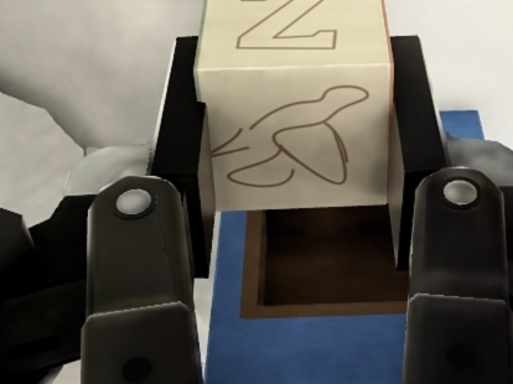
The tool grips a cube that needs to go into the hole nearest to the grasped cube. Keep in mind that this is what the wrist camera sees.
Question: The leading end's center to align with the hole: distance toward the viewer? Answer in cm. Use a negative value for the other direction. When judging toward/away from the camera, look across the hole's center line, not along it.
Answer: -0.90
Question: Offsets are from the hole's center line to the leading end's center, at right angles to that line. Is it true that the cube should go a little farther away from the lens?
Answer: Yes
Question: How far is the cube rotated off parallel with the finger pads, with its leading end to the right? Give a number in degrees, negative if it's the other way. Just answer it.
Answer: 1
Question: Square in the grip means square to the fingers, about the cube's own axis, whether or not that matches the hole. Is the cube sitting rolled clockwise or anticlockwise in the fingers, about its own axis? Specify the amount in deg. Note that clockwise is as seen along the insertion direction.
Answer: 0°
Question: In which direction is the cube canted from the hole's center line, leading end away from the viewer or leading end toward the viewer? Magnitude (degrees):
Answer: toward, 1°
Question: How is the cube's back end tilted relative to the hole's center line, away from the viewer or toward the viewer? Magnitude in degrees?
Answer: away, 1°
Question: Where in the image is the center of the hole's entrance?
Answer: [345, 237]
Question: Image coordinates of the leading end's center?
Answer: [300, 153]
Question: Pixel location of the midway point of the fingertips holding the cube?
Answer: [297, 78]
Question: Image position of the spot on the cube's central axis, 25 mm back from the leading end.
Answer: [295, 39]
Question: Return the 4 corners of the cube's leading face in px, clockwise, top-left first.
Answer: [222, 107], [377, 102], [389, 205], [211, 213]
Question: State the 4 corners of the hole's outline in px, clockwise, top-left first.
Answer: [263, 182], [421, 179], [439, 299], [256, 306]
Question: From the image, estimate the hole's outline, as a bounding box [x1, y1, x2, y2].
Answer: [256, 179, 439, 306]
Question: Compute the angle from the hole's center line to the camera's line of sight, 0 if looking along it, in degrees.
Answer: 43°
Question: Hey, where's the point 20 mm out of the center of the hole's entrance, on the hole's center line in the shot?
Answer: [346, 168]
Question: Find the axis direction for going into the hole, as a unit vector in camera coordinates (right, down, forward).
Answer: [-0.03, 0.80, 0.61]
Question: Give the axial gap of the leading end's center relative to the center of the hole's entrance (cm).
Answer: 3.20 cm
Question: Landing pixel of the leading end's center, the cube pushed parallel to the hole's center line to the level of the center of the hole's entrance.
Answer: [304, 270]
